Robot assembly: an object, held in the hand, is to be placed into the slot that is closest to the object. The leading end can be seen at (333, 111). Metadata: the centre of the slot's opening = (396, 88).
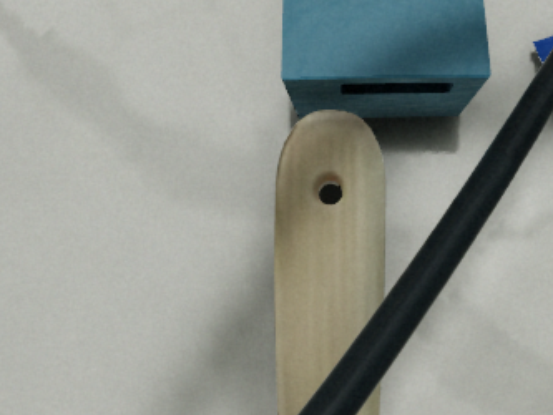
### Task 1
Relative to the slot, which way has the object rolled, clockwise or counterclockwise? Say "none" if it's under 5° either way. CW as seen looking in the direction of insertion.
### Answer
none
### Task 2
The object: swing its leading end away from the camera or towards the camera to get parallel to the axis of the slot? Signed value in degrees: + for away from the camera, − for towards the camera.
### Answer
1
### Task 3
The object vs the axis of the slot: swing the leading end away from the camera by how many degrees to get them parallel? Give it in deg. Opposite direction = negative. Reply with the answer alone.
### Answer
1
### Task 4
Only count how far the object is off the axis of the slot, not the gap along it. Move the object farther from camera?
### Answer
No
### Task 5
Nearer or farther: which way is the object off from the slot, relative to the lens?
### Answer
Farther
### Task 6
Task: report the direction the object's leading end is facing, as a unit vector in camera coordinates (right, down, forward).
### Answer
[0.03, -0.99, 0.14]
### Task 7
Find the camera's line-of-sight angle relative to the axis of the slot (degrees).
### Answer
74
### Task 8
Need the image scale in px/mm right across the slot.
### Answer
3.9
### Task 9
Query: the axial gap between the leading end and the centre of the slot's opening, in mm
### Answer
5.1
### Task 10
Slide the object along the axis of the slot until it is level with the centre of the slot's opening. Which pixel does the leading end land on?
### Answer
(333, 92)
